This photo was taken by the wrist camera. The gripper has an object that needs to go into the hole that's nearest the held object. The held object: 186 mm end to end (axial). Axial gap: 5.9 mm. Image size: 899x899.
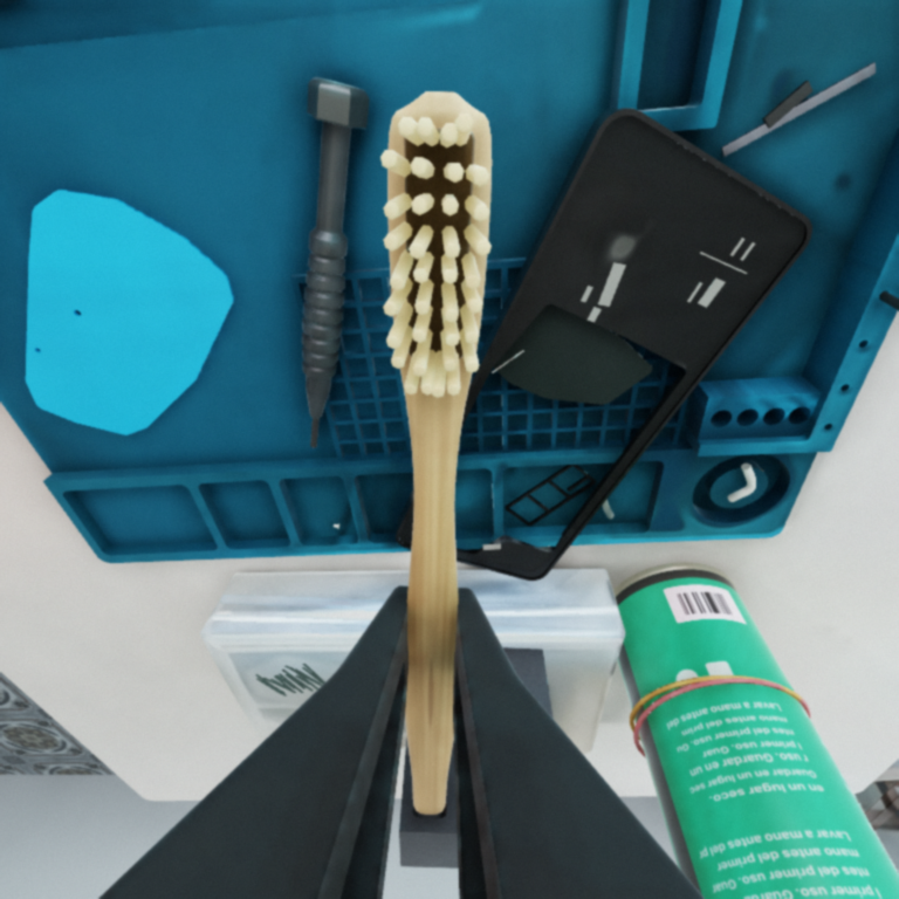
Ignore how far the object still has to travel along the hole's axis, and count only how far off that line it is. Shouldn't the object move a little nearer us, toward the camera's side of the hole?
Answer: No

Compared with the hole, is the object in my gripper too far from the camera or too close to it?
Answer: It's too close to the camera.

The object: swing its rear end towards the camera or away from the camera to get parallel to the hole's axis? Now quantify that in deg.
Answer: 1° towards
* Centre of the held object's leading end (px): (429, 810)
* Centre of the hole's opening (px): (429, 808)
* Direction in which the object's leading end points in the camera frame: [-0.03, 0.82, 0.58]
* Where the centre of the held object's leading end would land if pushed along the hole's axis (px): (428, 816)
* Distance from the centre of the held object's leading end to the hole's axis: 2 mm
